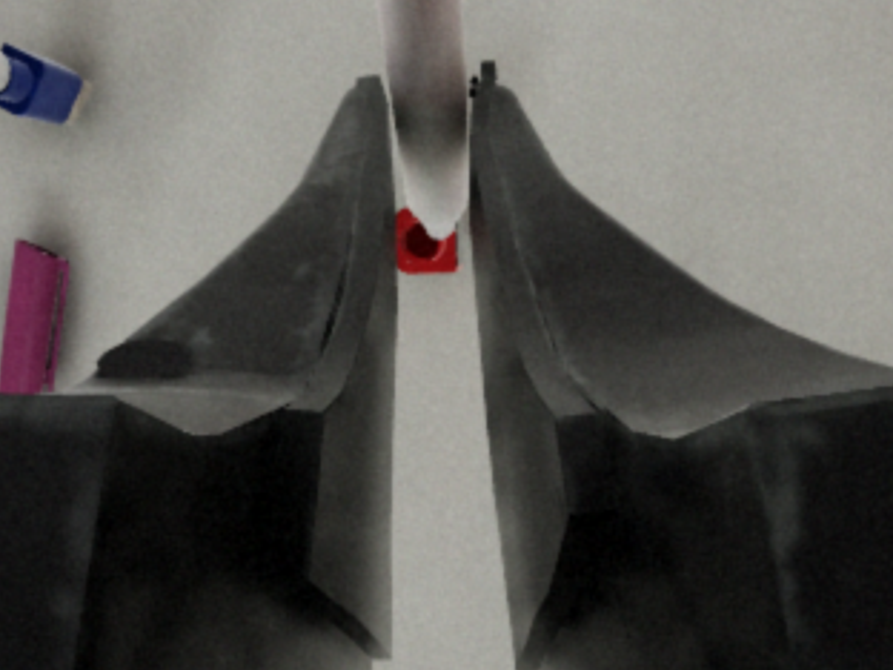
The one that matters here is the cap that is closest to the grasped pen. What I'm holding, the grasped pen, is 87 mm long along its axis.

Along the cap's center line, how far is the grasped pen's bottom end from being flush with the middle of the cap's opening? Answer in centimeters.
Unclear when looking along the axis: about 2.00 to 4.30 cm. A look from the side would help.
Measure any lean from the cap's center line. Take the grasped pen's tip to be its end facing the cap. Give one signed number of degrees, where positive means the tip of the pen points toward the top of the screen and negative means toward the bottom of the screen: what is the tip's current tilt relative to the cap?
-22
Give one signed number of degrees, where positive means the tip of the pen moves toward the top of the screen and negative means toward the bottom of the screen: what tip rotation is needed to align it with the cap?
22
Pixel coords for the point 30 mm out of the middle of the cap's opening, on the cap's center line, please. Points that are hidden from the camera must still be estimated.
(401, 244)
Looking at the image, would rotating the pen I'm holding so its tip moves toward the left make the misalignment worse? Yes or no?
Yes
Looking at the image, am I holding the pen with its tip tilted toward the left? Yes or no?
Yes
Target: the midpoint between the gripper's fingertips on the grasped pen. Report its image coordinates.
(425, 54)
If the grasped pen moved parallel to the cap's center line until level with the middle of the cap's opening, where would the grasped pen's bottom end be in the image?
(452, 232)
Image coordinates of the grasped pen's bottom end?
(440, 233)
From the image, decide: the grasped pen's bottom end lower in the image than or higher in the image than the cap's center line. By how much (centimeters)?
0.17 cm higher
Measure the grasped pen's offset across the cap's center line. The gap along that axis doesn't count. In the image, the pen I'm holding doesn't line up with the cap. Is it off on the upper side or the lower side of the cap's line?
upper
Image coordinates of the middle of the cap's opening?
(418, 241)
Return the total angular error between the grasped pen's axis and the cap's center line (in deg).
22
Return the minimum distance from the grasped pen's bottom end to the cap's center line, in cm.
0.66
